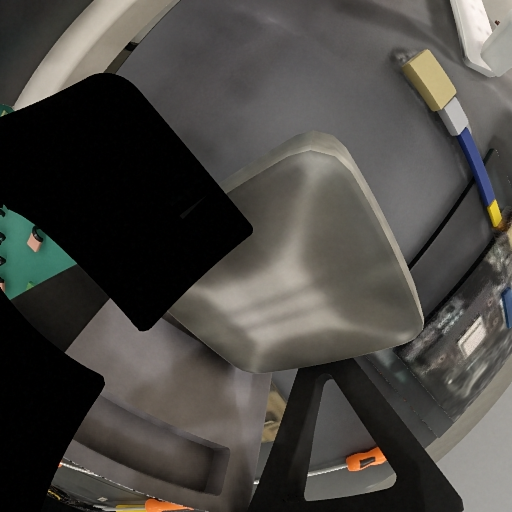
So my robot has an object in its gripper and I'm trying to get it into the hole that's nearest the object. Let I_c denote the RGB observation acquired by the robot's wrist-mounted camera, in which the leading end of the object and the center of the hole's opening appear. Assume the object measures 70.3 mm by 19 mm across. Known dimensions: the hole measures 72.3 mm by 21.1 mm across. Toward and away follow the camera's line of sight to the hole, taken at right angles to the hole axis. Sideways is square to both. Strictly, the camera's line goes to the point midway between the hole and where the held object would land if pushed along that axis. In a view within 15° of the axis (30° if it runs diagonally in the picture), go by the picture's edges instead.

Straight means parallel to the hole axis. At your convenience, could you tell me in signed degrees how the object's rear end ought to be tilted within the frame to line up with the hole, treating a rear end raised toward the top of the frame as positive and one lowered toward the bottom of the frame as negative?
+15°
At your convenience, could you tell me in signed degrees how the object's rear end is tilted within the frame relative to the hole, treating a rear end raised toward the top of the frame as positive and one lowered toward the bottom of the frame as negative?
-15°
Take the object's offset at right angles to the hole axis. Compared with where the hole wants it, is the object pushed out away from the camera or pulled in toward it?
Pulled in
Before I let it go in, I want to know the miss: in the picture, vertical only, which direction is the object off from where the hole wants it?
Down
